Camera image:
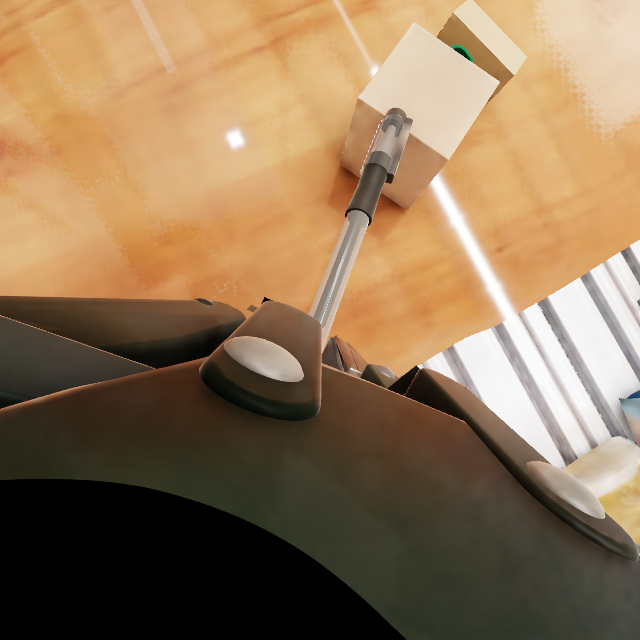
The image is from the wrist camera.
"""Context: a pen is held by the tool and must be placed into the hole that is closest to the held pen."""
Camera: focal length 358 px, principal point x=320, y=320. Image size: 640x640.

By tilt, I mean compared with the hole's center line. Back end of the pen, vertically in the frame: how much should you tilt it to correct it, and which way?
9°, up

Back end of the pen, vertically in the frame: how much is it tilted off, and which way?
9°, down

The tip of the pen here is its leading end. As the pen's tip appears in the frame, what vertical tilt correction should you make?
Tip tilted down

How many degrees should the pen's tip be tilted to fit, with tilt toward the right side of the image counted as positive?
12°

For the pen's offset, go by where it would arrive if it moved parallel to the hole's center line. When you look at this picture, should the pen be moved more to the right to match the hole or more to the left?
left

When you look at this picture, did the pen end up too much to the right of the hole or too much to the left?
right

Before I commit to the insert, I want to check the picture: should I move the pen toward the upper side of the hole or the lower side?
Move it toward the lower side in the picture.
